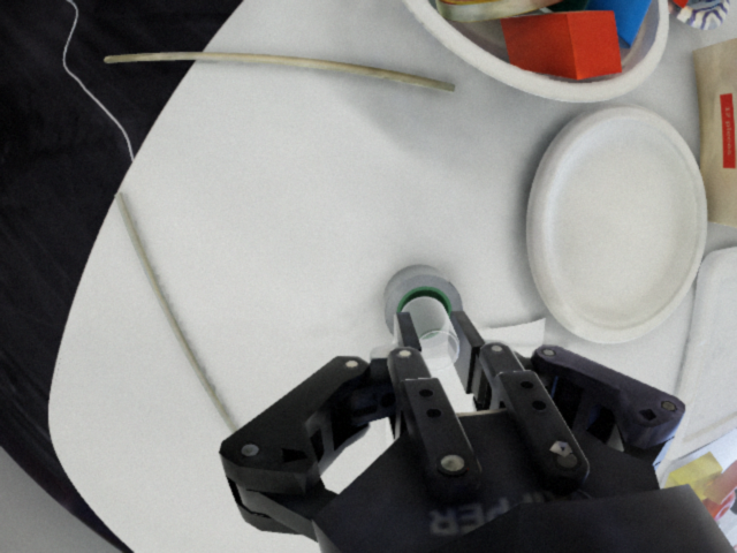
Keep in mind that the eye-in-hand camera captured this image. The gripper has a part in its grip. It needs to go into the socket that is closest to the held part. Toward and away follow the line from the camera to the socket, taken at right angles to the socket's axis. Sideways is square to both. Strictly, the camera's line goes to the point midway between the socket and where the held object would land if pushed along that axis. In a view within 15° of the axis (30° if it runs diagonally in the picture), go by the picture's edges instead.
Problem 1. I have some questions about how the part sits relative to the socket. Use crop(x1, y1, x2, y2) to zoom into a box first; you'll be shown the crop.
crop(390, 270, 510, 390)
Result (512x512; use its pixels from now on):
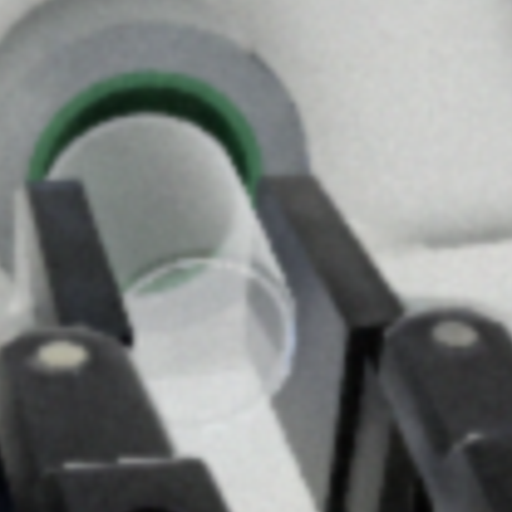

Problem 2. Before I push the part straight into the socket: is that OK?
Not yet. Swing the part's tail end 3 deg towards the camera, pivoting on its leading end. Move the part 1.8 mm right. Then push it straight in.
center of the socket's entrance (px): (146, 185)
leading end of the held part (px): (140, 210)
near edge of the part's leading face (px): (104, 122)
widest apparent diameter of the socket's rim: 209 px
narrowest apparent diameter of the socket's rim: 191 px
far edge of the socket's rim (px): (181, 272)
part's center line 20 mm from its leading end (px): (171, 284)
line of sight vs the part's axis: 25 deg
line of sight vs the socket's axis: 22 deg
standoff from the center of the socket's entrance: 7.3 mm
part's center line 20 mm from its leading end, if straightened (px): (166, 276)
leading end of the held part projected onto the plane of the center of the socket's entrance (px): (132, 189)
